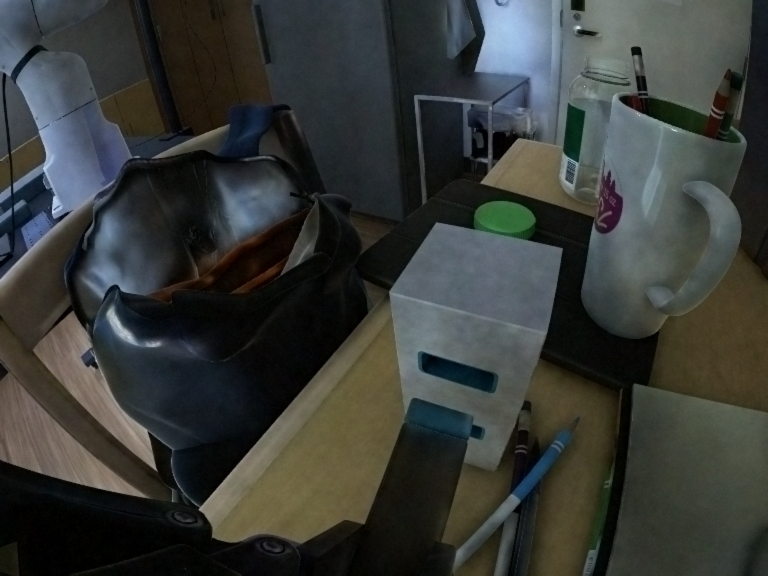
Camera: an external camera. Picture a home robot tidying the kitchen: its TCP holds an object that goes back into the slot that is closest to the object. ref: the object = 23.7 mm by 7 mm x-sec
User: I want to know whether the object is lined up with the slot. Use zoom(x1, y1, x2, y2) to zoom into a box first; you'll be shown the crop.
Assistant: zoom(220, 186, 610, 576)
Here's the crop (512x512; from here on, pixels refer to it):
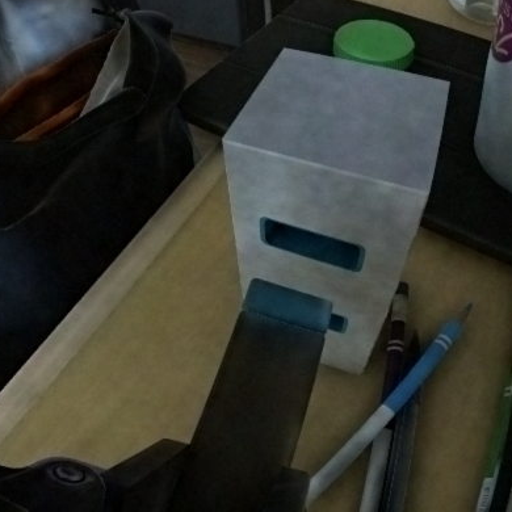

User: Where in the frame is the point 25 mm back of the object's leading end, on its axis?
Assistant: (267,374)

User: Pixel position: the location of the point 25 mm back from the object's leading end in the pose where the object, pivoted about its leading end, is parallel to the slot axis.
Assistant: (254,371)

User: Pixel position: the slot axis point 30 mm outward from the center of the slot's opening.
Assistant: (271,331)

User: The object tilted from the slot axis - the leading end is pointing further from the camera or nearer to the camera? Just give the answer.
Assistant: Further

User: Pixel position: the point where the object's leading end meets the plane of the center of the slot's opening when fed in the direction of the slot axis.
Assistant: (312,246)

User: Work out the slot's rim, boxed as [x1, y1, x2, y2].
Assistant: [264, 218, 361, 271]

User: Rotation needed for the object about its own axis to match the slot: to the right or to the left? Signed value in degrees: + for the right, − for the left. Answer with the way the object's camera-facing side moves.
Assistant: -11

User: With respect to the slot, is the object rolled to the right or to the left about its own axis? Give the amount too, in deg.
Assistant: 11 degrees right

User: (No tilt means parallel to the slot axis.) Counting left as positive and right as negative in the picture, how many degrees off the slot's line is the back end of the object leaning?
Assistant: -7°

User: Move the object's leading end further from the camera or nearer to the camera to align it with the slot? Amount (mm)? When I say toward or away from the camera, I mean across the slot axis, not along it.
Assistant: 0.3 mm nearer

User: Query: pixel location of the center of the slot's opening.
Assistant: (310,245)

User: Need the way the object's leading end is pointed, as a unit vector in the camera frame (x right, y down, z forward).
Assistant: [0.32, -0.64, 0.70]

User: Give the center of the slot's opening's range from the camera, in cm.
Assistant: 14.7 cm

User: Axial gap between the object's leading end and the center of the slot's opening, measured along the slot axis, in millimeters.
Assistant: 16.9 mm

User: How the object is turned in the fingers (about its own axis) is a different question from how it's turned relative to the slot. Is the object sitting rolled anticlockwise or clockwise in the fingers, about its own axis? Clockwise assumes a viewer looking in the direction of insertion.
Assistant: Clockwise
